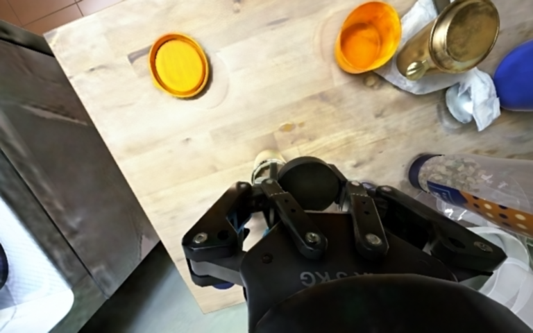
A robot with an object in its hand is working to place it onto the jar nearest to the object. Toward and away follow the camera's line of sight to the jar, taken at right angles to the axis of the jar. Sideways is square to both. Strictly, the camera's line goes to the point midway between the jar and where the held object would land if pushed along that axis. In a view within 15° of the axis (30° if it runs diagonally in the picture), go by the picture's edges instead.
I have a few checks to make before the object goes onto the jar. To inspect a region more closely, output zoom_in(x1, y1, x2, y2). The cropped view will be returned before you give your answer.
zoom_in(230, 90, 390, 250)
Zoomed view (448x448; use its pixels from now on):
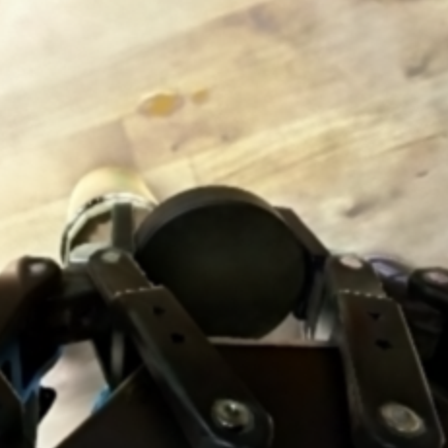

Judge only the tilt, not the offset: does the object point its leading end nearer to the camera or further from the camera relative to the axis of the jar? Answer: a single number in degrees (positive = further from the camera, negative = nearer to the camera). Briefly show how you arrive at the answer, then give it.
If it were straight, the object would be seen about 24° from end-on
It's seen about 30° from end-on
Its tail end leans 30 - 24 = 6° further from the camera, so its leading end points nearer to the camera
Answer: -6

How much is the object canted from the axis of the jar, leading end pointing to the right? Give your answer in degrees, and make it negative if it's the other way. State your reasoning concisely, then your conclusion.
Leading end at (209, 260)
10 mm back along its center line: (215, 277)
If it were straight, that would be at (217, 272)
The difference has a component of 4.0 px to the left
At about 3.47 px/mm, that's 4.0 / 3.47 = 1.2 mm
Its tail end leans asin(1.2 / 10) = 7° that way, so its leading end points to the right
Answer: +7

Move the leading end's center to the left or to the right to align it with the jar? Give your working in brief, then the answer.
Leading end at (209, 260), jar at (121, 261)
Gap along the axis ≈ 29.2 mm
Pushed straight on, it lands at (190, 234)
Its miss has a component of 73.4 px to the right
Scale that way ≈ 2.68 px/mm
Offset = 73.4 / 2.68 = 27.4 mm
Answer: left

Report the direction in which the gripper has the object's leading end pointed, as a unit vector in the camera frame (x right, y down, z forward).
[0.04, -0.38, 0.92]

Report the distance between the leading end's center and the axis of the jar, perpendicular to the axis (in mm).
27.4 mm
